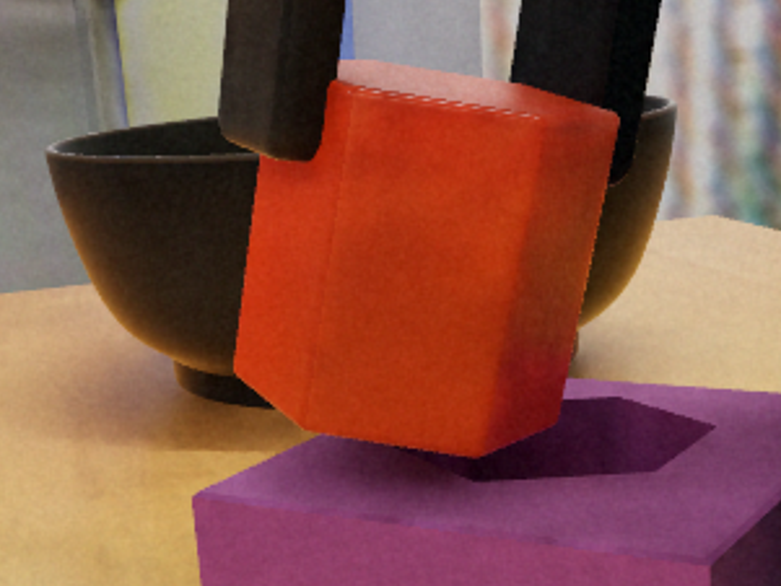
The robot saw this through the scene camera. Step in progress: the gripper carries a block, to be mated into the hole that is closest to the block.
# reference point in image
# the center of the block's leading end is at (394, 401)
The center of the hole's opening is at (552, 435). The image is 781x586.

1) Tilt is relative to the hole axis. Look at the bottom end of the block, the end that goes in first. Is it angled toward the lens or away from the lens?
away
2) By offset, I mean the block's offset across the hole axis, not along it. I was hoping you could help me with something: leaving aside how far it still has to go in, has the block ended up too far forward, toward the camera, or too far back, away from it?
forward
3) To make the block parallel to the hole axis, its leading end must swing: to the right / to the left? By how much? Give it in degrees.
Right, 12.9°
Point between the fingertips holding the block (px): (416, 170)
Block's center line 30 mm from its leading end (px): (433, 168)
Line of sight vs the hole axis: 74.3°
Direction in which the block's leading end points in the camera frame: [-0.15, 0.93, 0.35]
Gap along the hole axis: 7.7 mm
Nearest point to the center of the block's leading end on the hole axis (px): (550, 379)
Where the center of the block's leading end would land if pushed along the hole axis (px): (398, 459)
